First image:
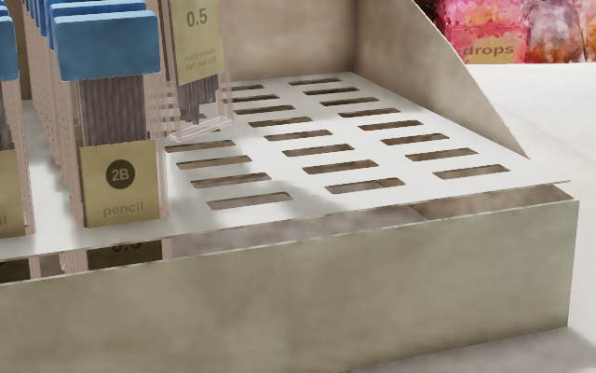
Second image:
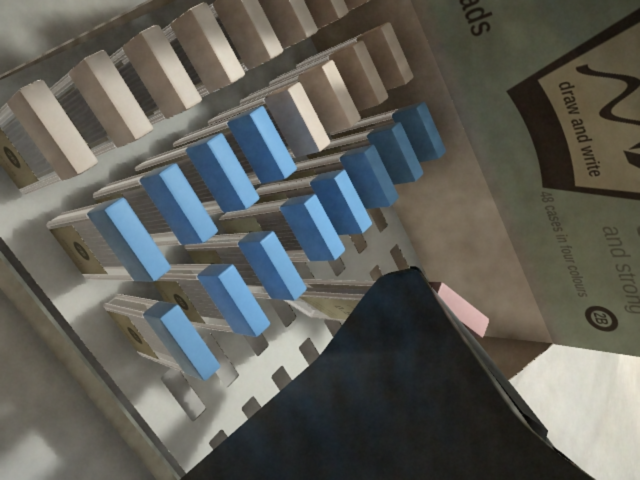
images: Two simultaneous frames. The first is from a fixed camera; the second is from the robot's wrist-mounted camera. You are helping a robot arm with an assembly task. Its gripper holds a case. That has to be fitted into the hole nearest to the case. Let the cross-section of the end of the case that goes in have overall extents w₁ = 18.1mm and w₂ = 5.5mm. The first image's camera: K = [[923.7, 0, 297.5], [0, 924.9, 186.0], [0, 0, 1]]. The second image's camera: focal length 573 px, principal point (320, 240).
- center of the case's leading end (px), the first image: (201, 131)
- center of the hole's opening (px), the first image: (199, 146)
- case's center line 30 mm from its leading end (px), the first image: (189, 13)
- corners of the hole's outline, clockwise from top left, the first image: (161, 146), (230, 139), (237, 145), (166, 153)
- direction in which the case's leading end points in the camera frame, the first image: [0.04, 0.90, 0.42]
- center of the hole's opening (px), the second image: (279, 302)
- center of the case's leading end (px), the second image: (294, 298)
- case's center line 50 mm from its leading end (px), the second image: (394, 305)
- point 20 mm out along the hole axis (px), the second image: (317, 305)
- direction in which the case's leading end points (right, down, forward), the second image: [-0.56, 0.05, 0.83]
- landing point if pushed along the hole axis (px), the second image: (289, 298)
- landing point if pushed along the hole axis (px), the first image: (201, 141)

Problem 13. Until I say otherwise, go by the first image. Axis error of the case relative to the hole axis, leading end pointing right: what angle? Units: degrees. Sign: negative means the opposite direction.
2.8

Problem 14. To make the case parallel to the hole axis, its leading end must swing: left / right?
left

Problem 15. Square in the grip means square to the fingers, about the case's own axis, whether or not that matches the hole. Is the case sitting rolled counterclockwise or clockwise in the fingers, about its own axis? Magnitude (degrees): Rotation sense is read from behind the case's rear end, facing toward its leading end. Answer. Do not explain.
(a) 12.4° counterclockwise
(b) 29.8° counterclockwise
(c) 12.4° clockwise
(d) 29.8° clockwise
a

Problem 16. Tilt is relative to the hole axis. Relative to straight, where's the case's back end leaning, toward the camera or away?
It's leaning toward the camera.

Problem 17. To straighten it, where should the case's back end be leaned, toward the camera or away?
It should be leaned away from the camera.

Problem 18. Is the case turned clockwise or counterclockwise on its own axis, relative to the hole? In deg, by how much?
counterclockwise, 23.4°

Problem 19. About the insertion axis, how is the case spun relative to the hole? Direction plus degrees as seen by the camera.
CCW 23.4°

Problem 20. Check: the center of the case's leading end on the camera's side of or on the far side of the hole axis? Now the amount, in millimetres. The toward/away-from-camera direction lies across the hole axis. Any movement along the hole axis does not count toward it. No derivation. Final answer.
far side, 4.4 mm

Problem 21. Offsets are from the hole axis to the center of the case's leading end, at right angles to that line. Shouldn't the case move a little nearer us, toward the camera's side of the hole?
Yes
